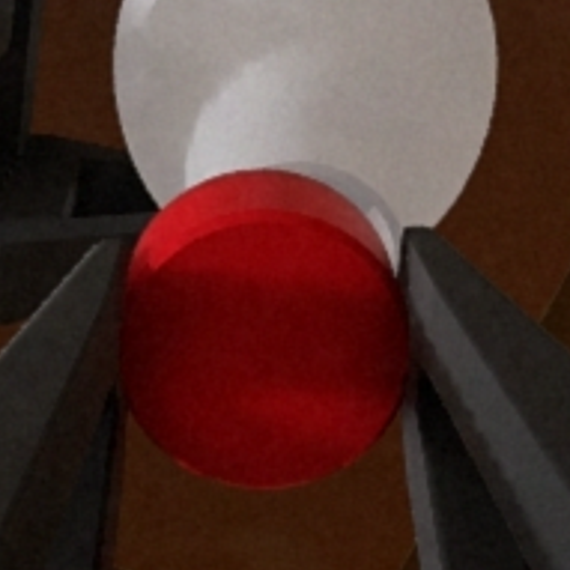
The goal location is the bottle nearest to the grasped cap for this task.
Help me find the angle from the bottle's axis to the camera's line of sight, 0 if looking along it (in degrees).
25

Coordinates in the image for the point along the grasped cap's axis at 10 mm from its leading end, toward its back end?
[262, 334]

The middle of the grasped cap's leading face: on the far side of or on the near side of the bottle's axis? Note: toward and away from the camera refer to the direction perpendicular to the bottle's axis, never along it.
far side

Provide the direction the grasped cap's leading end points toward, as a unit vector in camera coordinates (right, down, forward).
[0.01, -0.18, 0.98]

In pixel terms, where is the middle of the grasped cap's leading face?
[260, 297]

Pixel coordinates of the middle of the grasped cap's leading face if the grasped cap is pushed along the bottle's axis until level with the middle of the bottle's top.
[261, 288]

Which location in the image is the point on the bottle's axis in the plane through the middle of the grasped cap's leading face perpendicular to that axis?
[299, 269]

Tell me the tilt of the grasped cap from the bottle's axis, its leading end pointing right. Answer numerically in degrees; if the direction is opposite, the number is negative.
-4

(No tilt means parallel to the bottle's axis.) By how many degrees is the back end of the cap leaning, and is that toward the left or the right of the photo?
4°, toward the right.

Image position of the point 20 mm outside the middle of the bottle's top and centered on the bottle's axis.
[298, 349]

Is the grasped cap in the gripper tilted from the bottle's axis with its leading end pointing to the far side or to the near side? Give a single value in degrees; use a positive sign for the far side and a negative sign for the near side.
5

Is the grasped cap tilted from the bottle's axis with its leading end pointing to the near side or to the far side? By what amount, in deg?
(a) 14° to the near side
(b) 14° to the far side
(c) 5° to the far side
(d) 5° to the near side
c

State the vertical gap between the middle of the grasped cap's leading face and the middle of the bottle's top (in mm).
2.2

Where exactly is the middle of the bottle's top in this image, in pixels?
[299, 261]

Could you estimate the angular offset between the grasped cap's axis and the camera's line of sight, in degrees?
23
